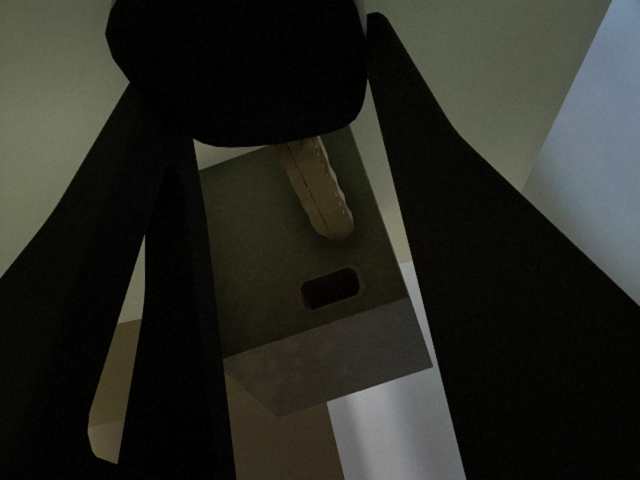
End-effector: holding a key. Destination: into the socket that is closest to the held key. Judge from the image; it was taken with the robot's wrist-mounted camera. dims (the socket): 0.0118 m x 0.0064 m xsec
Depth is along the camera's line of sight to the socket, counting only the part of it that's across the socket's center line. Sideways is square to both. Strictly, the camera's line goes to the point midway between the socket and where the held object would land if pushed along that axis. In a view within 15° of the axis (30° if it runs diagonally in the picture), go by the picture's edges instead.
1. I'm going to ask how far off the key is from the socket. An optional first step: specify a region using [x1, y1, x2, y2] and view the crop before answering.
[260, 140, 490, 370]
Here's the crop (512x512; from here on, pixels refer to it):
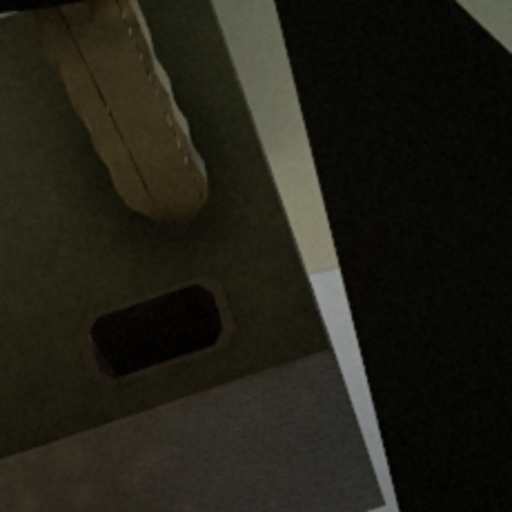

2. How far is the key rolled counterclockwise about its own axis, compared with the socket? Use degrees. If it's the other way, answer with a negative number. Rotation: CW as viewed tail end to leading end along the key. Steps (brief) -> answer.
Across its leading end, its midline runs from (154, 218) to (201, 212)
Matched to the socket, that would run from (155, 223) to (200, 207)
So it's rolled about 14° clockwise
=> -14

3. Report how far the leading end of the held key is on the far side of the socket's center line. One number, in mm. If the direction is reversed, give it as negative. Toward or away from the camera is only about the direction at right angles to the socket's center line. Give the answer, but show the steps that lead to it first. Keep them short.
Leading end at (178, 215), socket at (155, 330)
Gap along the axis ≈ 1.8 mm
Pushed straight in, it lands at (181, 224)
Its miss has a component of 82.9 px away from the camera
Scale that way ≈ 9.74 px/mm
Offset = 82.9 / 9.74 = 8.5 mm
=> +8.5

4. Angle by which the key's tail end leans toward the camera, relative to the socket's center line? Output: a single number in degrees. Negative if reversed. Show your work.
If it were straight, the key would be seen about 29° from end-on
It's seen about 31° from end-on
Its tail end leans 31 - 29 = 2° away from the camera, so its leading end points toward the camera
=> -2

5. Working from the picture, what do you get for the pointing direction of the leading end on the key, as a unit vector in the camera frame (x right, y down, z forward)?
[0.24, 0.47, 0.85]

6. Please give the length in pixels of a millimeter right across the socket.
11.1

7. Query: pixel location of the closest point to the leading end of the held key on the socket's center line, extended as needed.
(151, 323)
